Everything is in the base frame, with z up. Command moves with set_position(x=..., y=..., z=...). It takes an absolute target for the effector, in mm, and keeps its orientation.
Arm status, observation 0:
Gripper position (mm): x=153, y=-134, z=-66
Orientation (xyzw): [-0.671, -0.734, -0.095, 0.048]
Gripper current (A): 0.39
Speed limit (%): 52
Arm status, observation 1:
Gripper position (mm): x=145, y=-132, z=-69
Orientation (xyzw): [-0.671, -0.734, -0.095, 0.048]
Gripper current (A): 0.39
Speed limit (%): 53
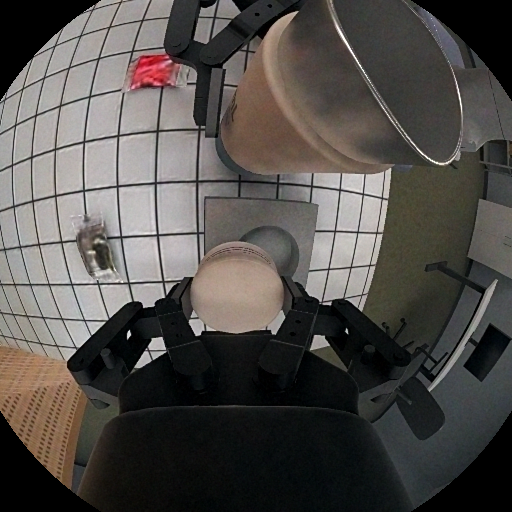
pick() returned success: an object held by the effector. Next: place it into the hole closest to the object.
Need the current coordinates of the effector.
x=145, y=-132, z=-69
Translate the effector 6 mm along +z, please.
set_position(x=145, y=-132, z=-63)
